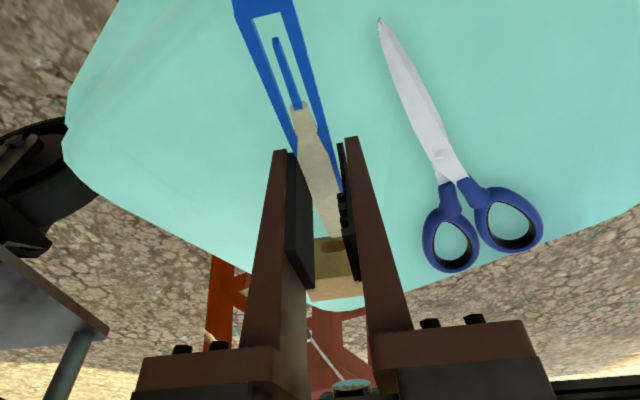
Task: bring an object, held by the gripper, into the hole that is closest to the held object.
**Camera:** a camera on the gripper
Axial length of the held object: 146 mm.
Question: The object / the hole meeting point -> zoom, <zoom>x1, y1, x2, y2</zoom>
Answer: <zoom>270, 160, 380, 270</zoom>
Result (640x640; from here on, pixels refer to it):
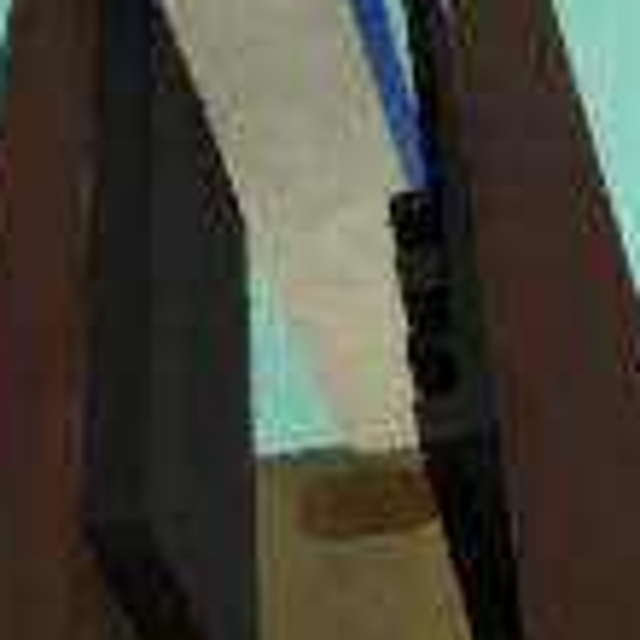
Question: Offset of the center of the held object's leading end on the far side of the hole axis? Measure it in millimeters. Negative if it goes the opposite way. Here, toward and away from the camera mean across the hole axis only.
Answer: 5.4
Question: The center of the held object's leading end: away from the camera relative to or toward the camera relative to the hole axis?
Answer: away
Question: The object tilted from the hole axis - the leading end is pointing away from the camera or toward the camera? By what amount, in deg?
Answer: 5° away
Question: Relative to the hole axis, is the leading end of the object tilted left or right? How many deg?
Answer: 5° right
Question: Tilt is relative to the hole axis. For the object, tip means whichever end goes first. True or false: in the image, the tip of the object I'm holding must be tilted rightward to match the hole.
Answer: False
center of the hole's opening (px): [372, 503]
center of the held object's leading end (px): [417, 427]
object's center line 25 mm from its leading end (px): [377, 313]
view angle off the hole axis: 24°
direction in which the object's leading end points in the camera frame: [0.18, 0.43, 0.88]
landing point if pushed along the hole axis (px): [418, 440]
